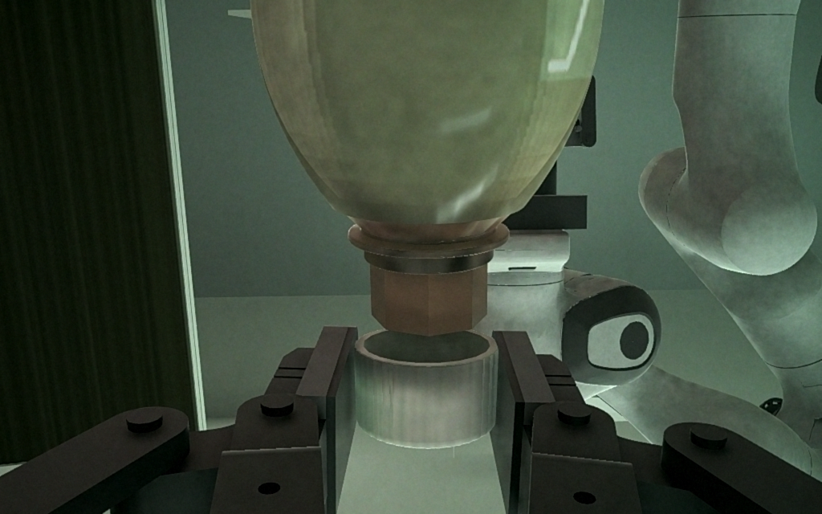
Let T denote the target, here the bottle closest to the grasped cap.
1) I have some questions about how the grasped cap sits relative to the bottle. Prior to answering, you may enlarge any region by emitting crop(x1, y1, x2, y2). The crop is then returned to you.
crop(300, 210, 560, 470)
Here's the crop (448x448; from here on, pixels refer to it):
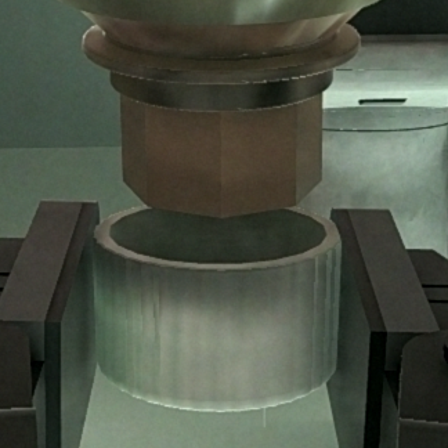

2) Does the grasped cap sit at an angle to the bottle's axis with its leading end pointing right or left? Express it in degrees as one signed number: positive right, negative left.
1

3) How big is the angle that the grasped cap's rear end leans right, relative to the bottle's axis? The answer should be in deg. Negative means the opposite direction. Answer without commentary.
-1

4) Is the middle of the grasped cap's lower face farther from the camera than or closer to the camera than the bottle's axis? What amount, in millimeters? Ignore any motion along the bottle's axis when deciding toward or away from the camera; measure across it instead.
Closer, 7 mm

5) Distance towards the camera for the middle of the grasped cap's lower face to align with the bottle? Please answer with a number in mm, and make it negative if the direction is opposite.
-7

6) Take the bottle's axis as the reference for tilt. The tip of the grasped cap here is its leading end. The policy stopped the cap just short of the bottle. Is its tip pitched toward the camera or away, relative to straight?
Its tip is pitched away from the camera.

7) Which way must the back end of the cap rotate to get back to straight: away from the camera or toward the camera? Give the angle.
Away from the camera, 6°
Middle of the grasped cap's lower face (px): [217, 230]
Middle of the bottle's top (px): [222, 180]
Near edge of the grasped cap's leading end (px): [217, 269]
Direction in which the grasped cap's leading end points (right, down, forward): [0.00, -0.99, -0.17]
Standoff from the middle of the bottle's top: 4 mm
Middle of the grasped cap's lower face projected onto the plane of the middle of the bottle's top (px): [217, 201]
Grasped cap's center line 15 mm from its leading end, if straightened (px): [218, 348]
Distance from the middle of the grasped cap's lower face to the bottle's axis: 7 mm
